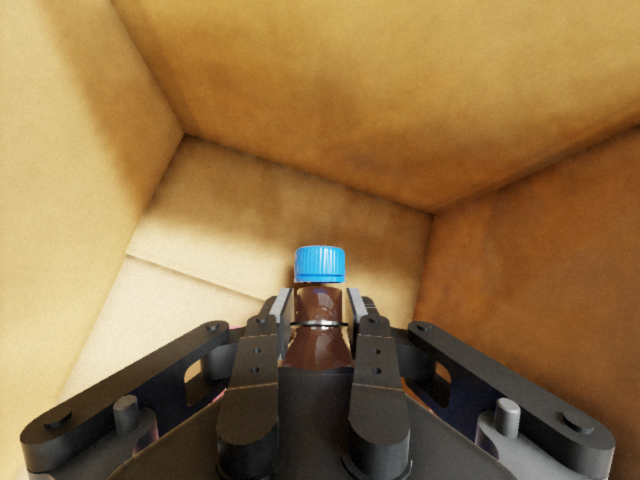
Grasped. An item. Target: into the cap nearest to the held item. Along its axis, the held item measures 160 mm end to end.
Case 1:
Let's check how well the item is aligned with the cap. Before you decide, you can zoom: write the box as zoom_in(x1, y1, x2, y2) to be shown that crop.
zoom_in(250, 270, 380, 400)
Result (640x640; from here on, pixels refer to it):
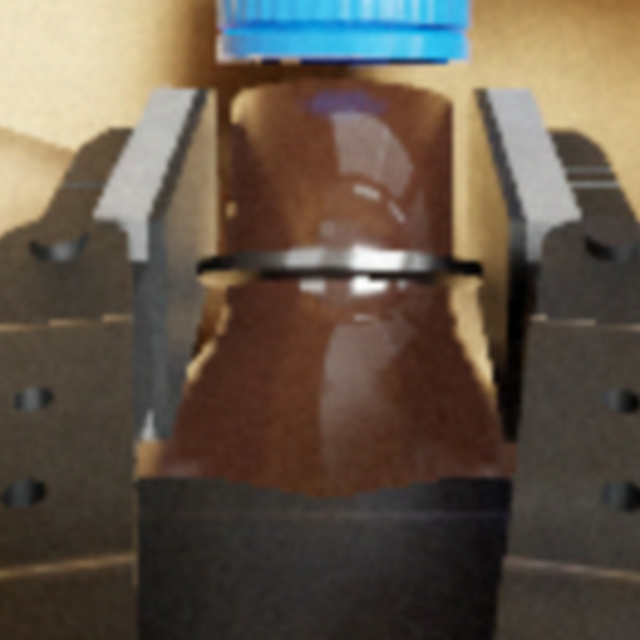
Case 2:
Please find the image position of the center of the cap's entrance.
(342, 60)
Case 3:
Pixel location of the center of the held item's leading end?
(343, 104)
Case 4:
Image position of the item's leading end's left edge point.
(234, 103)
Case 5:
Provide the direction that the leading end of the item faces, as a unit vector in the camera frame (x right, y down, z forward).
[0.01, -0.92, 0.40]
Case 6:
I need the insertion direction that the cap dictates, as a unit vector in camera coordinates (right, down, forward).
[0.01, -0.98, 0.19]
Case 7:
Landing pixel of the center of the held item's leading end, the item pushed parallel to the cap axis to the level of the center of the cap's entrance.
(343, 59)
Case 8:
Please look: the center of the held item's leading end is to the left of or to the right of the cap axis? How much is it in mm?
0 mm
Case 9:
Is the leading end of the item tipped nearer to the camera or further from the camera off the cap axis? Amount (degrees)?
12° further
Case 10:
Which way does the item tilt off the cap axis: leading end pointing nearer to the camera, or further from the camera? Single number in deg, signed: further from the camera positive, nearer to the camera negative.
12
